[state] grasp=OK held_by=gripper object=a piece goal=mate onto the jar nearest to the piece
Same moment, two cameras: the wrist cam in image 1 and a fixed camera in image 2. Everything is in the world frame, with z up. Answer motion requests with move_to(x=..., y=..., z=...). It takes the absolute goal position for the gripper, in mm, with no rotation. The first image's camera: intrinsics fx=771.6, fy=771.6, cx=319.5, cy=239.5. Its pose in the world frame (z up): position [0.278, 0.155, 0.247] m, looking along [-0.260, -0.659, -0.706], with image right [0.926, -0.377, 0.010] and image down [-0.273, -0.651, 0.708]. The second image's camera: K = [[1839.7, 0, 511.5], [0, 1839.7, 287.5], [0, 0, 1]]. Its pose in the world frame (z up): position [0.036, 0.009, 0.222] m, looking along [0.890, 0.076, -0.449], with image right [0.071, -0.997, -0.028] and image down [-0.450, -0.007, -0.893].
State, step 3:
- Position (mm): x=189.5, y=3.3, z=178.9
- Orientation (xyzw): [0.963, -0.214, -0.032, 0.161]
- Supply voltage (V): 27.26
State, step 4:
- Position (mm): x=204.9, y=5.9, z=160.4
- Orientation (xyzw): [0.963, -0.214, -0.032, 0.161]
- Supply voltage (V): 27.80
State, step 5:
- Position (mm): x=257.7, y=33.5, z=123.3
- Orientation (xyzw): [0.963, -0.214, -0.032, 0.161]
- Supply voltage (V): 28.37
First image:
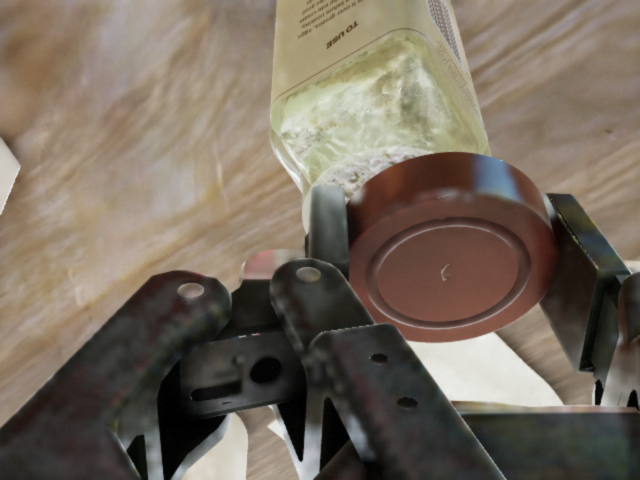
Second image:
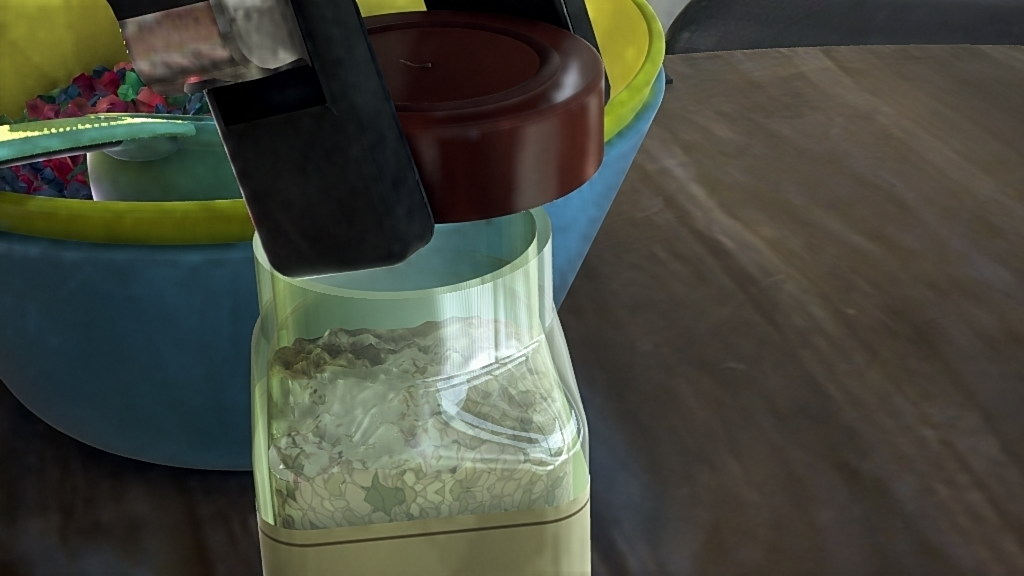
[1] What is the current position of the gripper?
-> x=257.7, y=33.5, z=123.3
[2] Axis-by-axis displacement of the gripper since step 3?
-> x=68.2, y=30.2, z=-55.6
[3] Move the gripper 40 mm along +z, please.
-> move_to(x=257.7, y=33.5, z=163.3)
